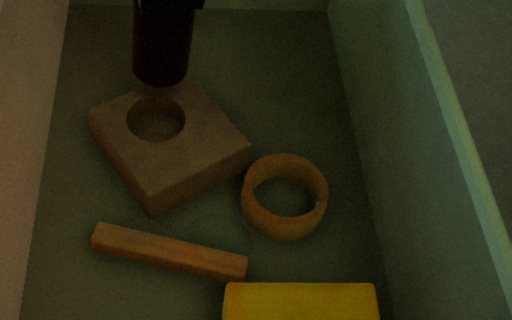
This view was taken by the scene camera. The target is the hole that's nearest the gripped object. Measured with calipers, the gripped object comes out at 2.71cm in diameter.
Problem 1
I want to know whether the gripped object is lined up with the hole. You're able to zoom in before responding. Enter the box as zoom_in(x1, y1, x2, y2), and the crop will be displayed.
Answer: zoom_in(30, 0, 260, 230)
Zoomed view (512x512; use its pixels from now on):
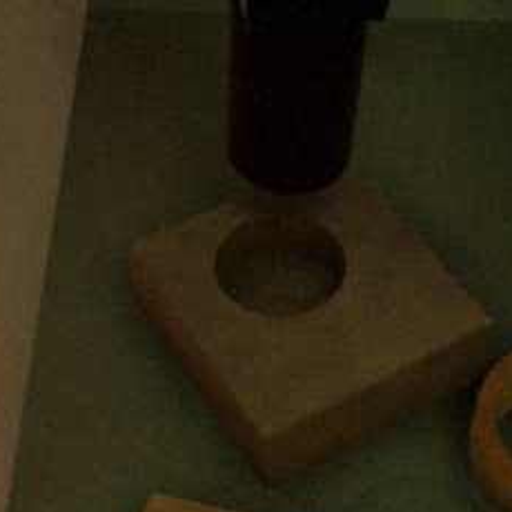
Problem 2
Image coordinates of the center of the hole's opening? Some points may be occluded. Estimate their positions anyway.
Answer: (280, 263)
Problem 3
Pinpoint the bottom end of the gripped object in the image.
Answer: (288, 148)
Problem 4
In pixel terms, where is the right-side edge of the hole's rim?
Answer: (346, 262)
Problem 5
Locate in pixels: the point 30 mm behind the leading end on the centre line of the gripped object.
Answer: (296, 41)
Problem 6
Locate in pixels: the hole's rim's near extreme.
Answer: (282, 315)
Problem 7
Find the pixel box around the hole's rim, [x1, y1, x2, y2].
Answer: [213, 215, 346, 315]
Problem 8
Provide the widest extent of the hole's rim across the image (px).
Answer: 132 px
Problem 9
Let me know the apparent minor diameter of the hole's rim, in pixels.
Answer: 100 px
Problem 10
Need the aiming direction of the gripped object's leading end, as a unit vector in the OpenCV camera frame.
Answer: [-0.18, 0.58, 0.80]
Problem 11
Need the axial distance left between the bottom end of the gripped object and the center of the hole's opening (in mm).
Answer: 19 mm
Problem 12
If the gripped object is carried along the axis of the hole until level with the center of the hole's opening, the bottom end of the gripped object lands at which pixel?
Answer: (290, 207)
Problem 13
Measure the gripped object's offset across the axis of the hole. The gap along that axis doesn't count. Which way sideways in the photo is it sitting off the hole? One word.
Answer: right
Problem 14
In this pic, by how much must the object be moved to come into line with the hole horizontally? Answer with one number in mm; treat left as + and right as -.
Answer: +3 mm
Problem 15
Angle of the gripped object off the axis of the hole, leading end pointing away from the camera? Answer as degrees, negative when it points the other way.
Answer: 1
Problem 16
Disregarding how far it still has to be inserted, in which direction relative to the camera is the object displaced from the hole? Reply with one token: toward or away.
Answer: away
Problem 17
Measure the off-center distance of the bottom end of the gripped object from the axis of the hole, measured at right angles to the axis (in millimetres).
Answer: 17 mm
